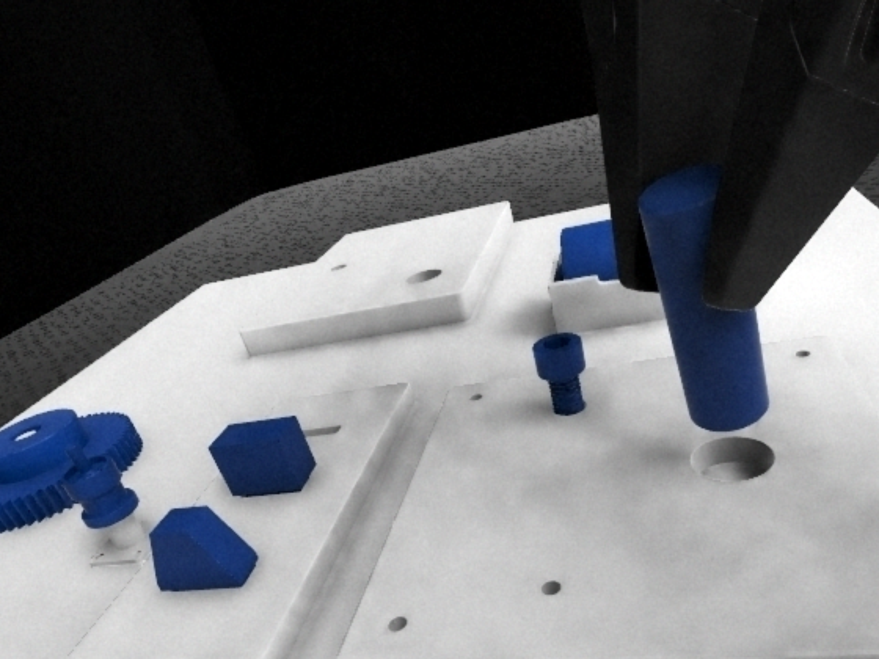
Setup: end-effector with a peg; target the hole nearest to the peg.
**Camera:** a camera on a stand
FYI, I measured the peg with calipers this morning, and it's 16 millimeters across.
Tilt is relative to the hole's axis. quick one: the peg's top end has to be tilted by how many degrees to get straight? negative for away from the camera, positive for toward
-10°
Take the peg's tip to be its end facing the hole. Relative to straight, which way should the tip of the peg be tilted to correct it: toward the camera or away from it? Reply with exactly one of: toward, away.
toward
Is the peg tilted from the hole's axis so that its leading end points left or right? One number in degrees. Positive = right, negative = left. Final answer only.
6
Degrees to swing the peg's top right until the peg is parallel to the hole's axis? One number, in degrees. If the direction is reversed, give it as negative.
6
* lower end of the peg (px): (728, 407)
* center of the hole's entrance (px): (731, 457)
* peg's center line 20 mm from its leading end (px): (713, 329)
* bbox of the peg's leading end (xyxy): [689, 383, 769, 433]
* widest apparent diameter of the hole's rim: 83 px
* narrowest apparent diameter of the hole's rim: 44 px
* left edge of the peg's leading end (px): (689, 413)
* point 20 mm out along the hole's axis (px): (727, 377)
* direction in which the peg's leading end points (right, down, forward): [0.37, 0.71, 0.60]
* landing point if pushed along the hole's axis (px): (731, 459)
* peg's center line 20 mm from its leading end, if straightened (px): (723, 319)
